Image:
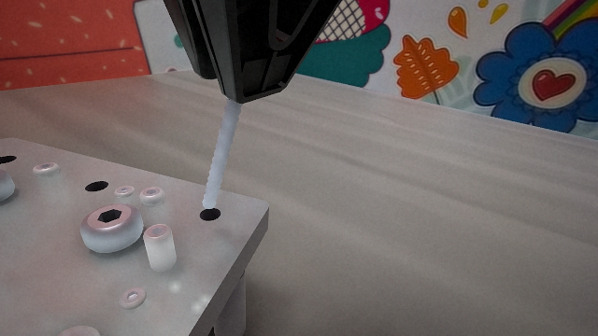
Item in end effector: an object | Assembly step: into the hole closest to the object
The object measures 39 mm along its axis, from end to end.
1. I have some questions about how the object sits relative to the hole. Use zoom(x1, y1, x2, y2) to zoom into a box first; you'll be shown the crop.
zoom(130, 90, 370, 330)
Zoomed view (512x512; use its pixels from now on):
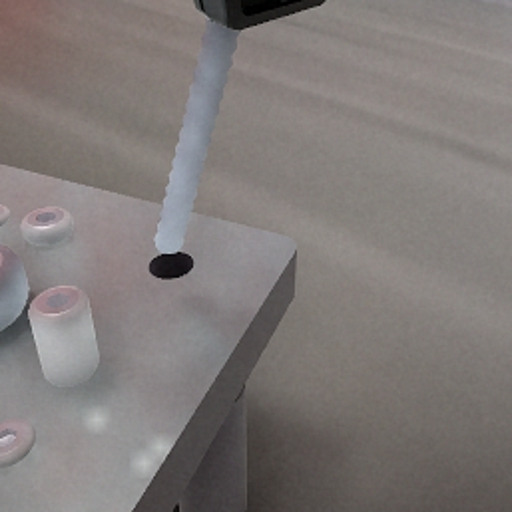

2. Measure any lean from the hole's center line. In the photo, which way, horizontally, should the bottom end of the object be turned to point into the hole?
Right

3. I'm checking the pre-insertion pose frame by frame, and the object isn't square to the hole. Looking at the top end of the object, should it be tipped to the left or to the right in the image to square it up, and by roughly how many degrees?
To the left, about 13.6°

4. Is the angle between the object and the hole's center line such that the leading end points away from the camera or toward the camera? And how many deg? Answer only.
away, 7.4°

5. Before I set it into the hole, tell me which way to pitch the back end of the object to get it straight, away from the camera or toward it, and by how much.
Away from the camera by 7.4°

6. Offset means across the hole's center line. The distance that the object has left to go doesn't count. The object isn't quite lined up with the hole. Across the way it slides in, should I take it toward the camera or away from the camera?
away

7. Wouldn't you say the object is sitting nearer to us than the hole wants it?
Yes
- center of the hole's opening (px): (171, 265)
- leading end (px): (168, 245)
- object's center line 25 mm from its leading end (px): (213, 63)
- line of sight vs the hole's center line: 51.5°
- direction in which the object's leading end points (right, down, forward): [-0.35, 0.80, 0.50]
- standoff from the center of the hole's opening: 8 mm
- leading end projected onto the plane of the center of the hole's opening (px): (172, 297)
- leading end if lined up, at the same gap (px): (167, 215)
